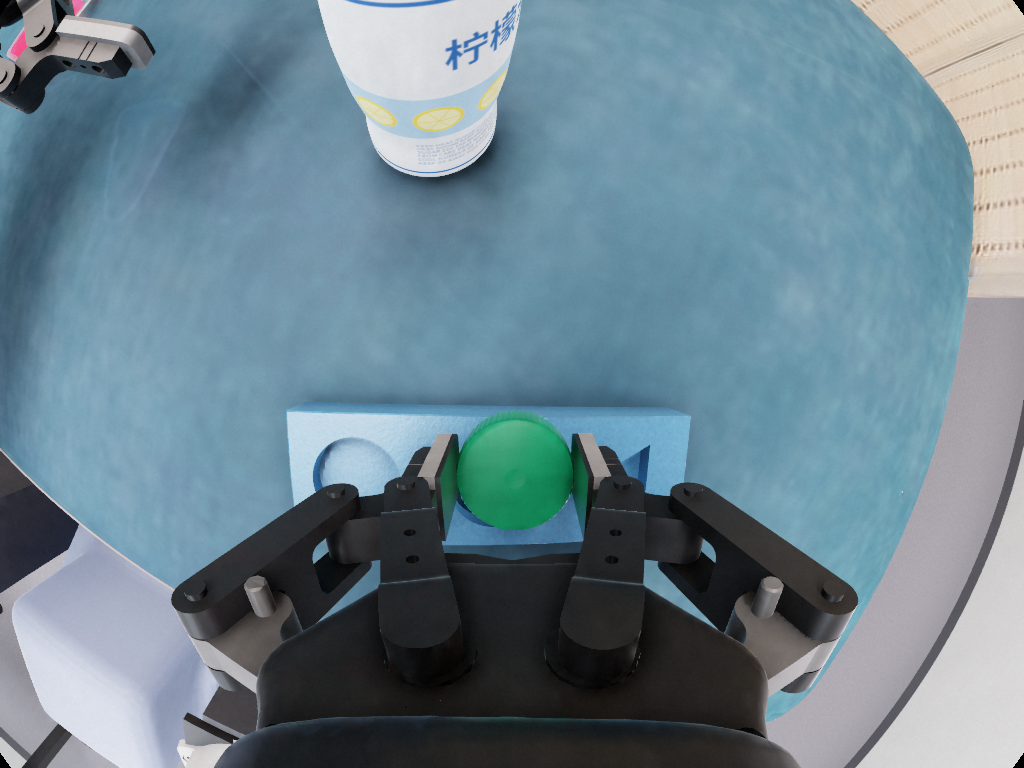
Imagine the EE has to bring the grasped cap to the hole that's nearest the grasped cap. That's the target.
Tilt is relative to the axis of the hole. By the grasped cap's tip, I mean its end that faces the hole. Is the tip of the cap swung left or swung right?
It's swung right.
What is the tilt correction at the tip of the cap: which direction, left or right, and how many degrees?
Left, 7°
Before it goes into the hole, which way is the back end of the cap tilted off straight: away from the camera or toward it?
The back end is tilted 3° toward the camera.
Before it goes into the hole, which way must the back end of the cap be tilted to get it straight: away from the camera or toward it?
The back end must be tilted 3° away from the camera.
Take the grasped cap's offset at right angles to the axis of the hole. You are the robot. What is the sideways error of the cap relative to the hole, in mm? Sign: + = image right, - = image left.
+10.7 mm
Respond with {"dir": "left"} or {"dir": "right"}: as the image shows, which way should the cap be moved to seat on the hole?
{"dir": "left"}
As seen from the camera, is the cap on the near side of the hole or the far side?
near
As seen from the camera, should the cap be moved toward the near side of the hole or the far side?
far
